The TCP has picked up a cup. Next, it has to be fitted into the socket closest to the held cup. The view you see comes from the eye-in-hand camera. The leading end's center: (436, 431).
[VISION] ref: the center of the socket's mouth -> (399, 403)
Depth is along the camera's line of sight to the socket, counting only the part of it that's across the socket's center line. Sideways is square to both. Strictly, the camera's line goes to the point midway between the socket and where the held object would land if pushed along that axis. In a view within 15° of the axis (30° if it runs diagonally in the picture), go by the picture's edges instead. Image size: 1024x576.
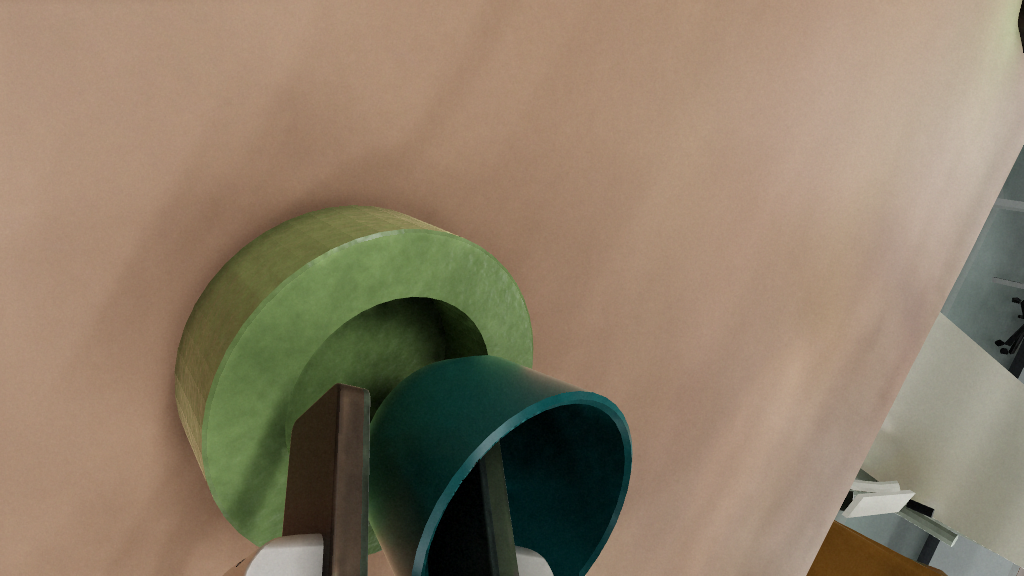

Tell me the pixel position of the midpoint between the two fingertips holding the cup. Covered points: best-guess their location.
(399, 419)
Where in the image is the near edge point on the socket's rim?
(327, 337)
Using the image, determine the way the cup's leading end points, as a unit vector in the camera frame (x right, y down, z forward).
[-0.62, -0.29, 0.73]
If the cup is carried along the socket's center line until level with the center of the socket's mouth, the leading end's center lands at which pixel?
(431, 427)
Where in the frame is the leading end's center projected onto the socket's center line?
(403, 407)
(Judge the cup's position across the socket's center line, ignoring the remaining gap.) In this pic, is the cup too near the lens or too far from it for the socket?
Too far
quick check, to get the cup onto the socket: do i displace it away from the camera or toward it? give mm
toward the camera, 15 mm
